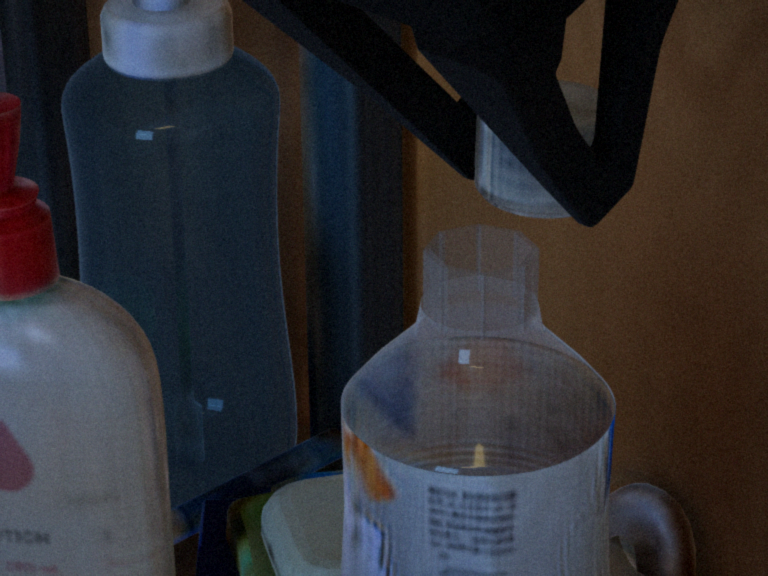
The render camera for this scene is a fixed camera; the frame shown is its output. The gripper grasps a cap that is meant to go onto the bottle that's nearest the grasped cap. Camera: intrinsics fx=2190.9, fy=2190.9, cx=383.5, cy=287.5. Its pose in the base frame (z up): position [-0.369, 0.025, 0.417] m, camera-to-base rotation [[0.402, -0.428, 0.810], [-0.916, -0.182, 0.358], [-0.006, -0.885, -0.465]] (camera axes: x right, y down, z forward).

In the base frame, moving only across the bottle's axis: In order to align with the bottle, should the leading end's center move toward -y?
No

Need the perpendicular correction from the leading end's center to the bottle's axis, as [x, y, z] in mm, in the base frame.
[-1.6, 13.4, 0.0]

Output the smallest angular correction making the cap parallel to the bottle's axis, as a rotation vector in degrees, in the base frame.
[0, 0, 0]

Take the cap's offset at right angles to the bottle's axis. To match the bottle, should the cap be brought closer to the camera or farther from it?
Farther

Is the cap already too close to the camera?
Yes

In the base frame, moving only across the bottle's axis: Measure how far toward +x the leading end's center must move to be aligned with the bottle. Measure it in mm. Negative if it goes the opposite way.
-2

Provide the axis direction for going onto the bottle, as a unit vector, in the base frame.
[0.00, 0.00, -1.00]

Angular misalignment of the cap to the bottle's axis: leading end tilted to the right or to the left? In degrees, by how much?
Right, 0.3 degrees
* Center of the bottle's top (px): [481, 248]
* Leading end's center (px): [546, 191]
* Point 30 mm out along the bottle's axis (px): [483, 116]
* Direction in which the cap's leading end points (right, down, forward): [0.01, 0.88, 0.47]
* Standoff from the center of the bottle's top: 15 mm
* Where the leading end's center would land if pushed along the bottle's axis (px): [544, 257]
